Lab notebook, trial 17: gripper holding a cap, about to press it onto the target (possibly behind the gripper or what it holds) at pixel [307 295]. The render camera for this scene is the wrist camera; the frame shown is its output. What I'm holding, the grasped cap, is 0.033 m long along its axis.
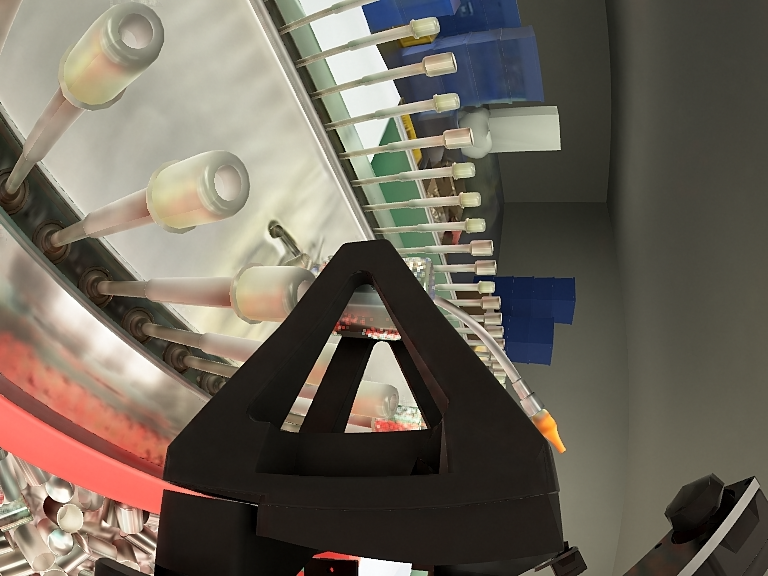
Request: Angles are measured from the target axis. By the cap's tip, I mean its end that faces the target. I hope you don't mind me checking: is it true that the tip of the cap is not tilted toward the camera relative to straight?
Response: No
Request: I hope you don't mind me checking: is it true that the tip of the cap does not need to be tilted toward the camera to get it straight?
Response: Yes
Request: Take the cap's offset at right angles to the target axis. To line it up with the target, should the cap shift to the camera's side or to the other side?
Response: the other side
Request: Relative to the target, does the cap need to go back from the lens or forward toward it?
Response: Back from the lens, 5.5 mm.
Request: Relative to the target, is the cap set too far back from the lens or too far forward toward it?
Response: Too far forward toward the lens, 5.5 mm.
